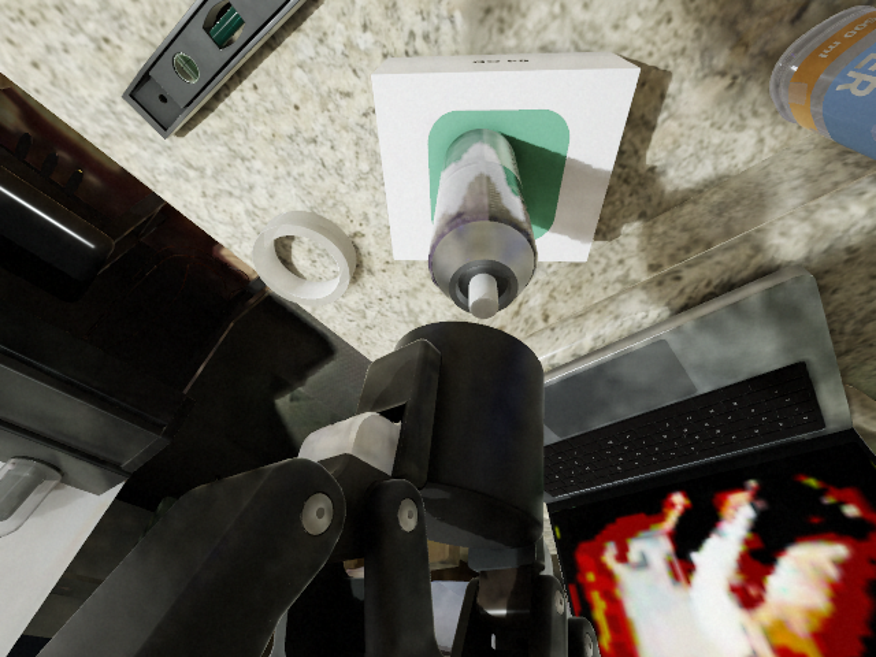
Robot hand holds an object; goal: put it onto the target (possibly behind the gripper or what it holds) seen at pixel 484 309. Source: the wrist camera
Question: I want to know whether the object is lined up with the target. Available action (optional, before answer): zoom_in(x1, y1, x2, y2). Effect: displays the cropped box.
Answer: zoom_in(390, 270, 630, 510)
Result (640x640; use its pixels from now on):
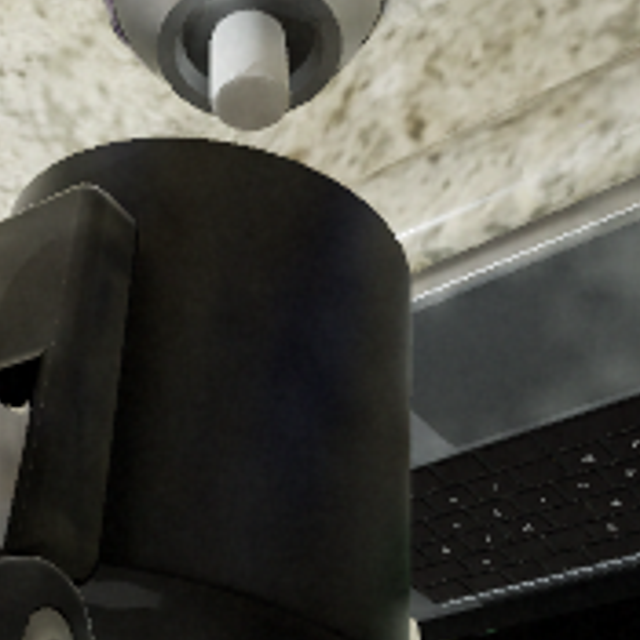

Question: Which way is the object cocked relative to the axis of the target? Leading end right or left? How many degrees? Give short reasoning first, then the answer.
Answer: Leading end at [202, 274]
30 mm back along its center line: [164, 498]
If it were straight, that would be at [199, 491]
The difference has a component of 36.0 px left
At about 9.39 px/mm, that's 36.0 / 9.39 = 3.8 mm
Its back end leans asin(3.8 / 30) = 7° that way, so its leading end points right
Answer: Right, 7°

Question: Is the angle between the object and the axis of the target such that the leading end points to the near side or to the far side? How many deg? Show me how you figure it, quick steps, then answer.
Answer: If it were straight, the object would be seen about 50° from end-on
It's seen about 55° from end-on
Its back end leans 55 - 50 = 5° to the far side, so its leading end points to the near side
Answer: Near side, 5°

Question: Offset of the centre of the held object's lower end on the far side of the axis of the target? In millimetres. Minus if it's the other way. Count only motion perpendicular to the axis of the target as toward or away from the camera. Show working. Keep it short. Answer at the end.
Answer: Leading end at [202, 274], target at [250, 106]
Gap along the axis ≈ 34.5 mm
Pushed straight on, it lands at [204, 101]
Its miss has a component of 5.3 px to the near side
Scale that way ≈ 5.02 px/mm
Offset = 5.3 / 5.02 = 1.1 mm
Answer: -1.1

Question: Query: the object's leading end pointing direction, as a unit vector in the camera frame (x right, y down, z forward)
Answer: [0.18, -0.73, 0.66]

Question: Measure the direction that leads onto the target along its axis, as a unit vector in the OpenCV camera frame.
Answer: [0.06, -0.68, 0.73]
